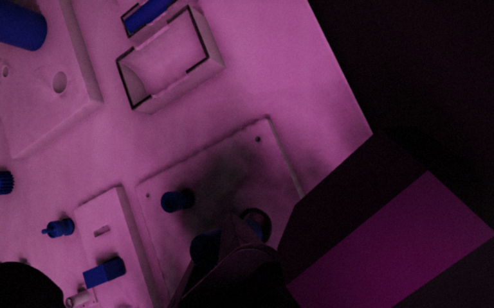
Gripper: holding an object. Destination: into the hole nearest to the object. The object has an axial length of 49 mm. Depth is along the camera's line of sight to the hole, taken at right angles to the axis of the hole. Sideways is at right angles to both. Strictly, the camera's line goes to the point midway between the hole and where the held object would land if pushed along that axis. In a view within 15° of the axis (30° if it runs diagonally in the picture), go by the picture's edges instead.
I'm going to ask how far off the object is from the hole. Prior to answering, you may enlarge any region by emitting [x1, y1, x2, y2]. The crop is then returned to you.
[200, 180, 300, 280]
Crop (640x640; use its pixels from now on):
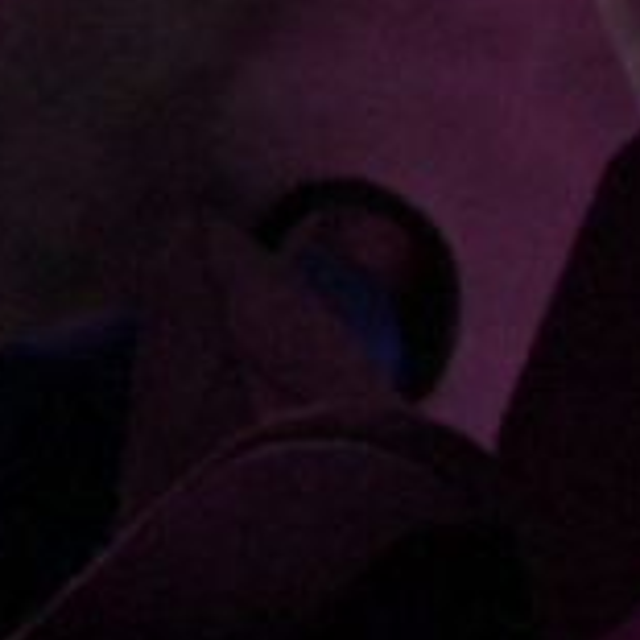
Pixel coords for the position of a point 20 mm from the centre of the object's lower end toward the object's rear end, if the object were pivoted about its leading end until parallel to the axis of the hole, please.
(223, 385)
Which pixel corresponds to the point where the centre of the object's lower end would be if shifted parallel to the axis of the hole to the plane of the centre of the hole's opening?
(330, 330)
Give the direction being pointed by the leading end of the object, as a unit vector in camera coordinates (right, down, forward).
[0.43, 0.04, 0.90]
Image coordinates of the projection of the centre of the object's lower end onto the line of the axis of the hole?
(341, 304)
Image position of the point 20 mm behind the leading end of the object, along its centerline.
(220, 378)
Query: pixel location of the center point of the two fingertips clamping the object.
(152, 330)
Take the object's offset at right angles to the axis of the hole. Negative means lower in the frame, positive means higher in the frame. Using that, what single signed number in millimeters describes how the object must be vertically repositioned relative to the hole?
+2 mm
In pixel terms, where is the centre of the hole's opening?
(349, 300)
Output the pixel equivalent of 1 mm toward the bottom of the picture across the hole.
11.2
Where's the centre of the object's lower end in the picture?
(321, 334)
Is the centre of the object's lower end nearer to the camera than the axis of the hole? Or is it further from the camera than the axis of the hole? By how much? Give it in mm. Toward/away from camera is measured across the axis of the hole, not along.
3 mm further
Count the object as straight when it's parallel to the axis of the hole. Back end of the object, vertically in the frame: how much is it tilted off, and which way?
2°, up
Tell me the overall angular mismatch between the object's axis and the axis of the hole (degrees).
2
